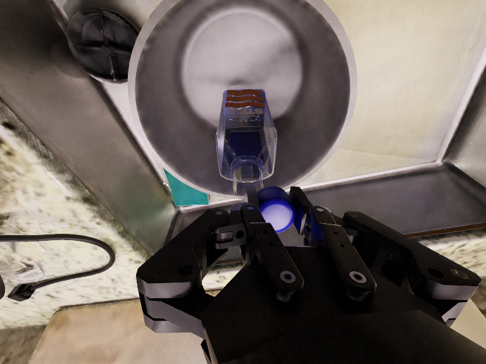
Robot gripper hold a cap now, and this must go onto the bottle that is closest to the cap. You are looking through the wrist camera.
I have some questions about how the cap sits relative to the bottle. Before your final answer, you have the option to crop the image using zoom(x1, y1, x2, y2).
zoom(210, 140, 320, 250)
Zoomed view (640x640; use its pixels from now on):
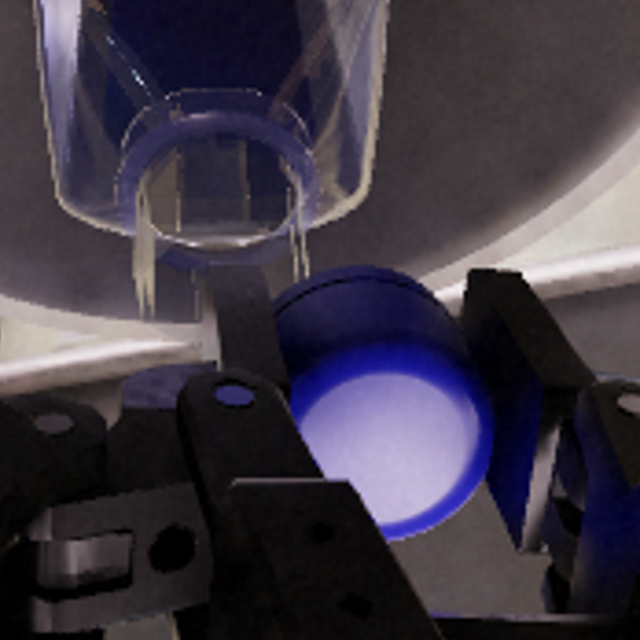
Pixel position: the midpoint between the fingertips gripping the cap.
[353, 337]
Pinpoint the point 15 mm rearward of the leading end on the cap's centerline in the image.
[370, 420]
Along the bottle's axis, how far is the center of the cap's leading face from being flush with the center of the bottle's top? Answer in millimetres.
7.8 mm
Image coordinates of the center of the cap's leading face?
[352, 367]
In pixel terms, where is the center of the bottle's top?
[223, 288]
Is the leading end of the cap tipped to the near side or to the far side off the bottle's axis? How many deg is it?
Far side, 18°
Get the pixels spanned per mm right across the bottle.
7.0
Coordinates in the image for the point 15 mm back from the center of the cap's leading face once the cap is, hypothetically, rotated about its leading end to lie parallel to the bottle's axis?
[365, 448]
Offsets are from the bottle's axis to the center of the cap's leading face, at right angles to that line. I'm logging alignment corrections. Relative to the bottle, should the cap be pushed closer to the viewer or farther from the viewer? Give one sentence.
It should be pushed closer to the viewer.
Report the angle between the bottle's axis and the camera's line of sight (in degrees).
42°
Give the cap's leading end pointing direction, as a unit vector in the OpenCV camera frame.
[-0.03, -0.37, 0.93]
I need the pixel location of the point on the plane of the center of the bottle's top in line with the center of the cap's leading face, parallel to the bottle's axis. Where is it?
[346, 329]
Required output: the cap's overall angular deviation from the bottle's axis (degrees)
18°
